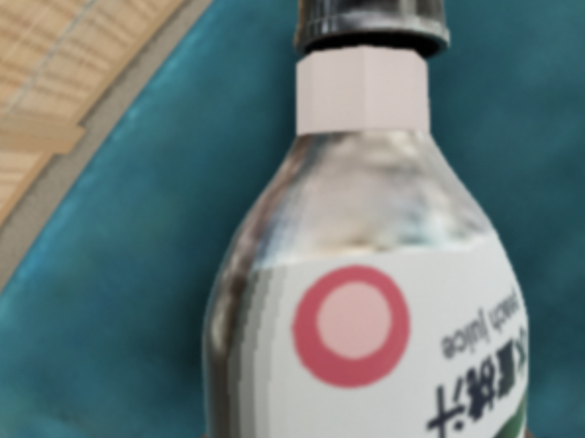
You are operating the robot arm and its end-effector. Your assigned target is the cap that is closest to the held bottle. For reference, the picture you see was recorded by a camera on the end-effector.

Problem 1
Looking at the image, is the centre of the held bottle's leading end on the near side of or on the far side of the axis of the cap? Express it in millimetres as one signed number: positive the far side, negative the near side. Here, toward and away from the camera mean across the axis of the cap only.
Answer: 0.8

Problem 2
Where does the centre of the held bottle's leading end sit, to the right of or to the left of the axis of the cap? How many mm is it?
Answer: Left, 2.3 mm

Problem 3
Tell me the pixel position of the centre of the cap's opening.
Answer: [372, 50]

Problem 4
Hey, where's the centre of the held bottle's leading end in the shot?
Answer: [361, 62]

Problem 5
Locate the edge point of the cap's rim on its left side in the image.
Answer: [303, 52]

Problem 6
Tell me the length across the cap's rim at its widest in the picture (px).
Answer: 137 px

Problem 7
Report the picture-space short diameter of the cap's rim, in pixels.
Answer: 35 px

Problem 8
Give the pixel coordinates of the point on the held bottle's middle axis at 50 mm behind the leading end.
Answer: [365, 296]

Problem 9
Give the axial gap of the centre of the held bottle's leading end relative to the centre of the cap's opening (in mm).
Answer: 2.5 mm

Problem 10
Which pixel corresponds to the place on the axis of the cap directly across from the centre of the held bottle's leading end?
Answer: [372, 61]

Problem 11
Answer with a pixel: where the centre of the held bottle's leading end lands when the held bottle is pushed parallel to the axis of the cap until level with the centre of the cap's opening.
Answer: [361, 51]
